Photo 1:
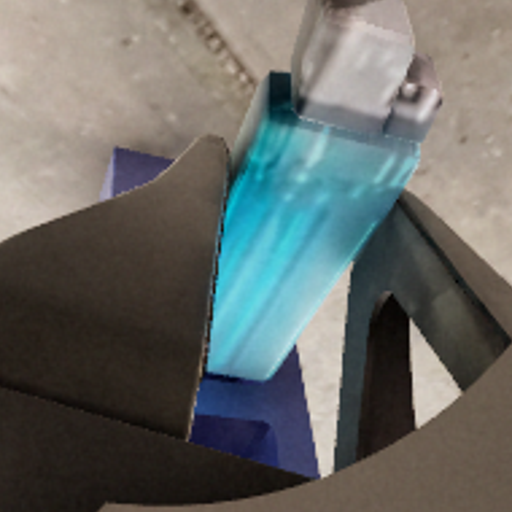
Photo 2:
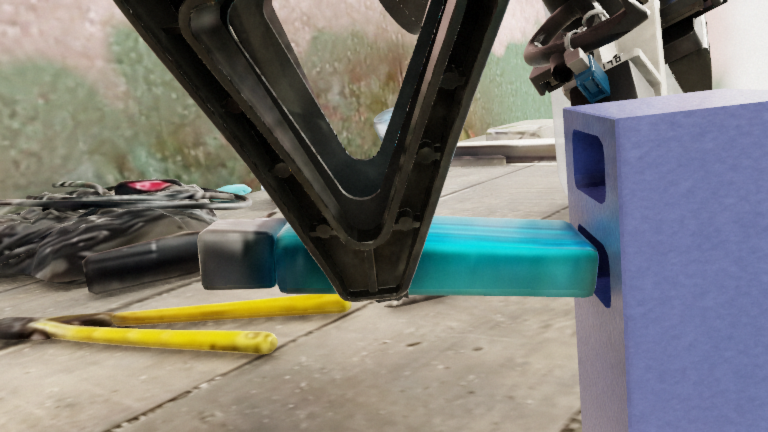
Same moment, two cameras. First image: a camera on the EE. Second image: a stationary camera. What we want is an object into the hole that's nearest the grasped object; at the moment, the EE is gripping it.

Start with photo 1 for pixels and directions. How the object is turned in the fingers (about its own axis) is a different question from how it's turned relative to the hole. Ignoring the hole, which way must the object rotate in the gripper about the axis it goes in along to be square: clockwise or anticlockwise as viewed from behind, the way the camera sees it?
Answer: clockwise
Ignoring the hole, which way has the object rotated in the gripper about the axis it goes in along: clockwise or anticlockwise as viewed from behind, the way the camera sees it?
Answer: anticlockwise
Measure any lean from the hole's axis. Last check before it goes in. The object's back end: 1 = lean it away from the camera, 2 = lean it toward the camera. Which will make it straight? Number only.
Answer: 1
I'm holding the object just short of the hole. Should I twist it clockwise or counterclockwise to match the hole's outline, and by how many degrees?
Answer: Counterclockwise, 2 degrees.
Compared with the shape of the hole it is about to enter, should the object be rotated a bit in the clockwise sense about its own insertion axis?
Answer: No
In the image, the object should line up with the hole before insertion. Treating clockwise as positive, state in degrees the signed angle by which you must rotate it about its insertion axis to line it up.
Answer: -2°
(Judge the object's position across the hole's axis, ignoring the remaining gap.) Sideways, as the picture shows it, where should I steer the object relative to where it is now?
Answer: Further left
